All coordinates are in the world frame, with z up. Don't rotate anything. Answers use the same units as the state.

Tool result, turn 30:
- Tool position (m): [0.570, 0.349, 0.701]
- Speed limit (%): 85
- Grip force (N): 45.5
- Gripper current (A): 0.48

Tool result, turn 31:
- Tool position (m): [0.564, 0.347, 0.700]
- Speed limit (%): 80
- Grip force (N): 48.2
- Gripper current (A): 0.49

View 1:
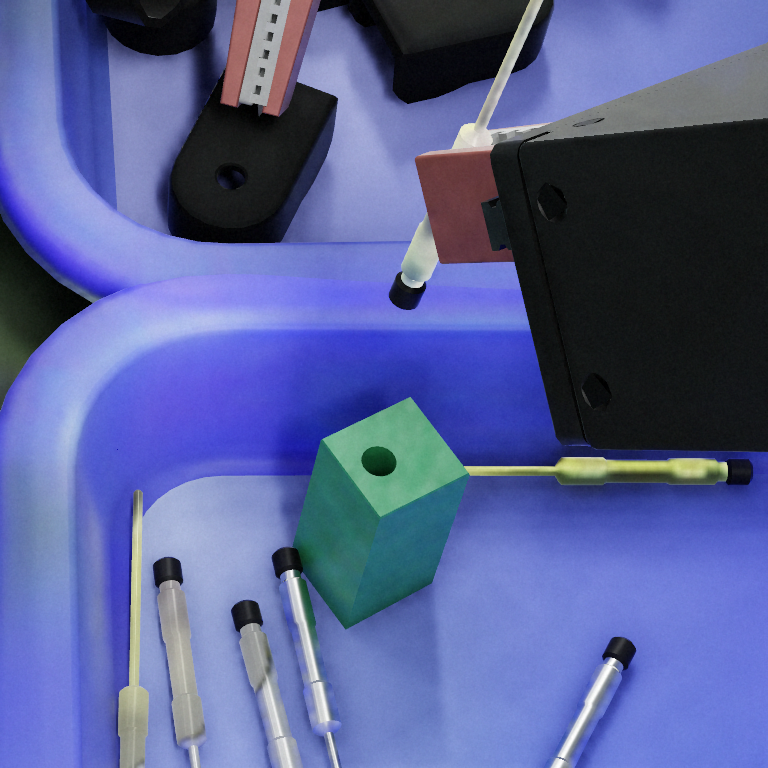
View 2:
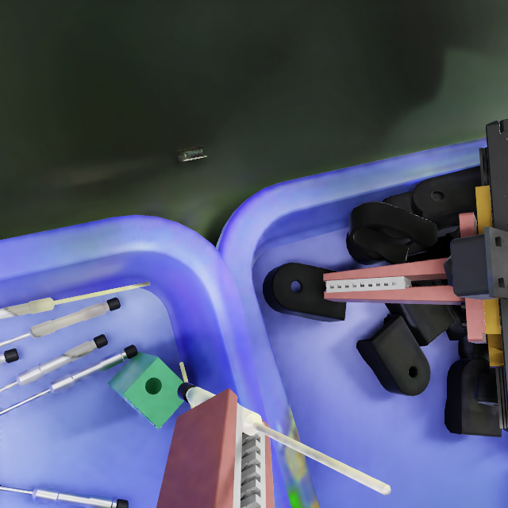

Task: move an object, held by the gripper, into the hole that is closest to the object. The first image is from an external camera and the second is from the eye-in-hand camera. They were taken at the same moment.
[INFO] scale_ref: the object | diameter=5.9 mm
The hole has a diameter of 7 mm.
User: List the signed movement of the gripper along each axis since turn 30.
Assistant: [-0.006, -0.002, -0.001]
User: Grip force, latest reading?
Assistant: 48.2 N
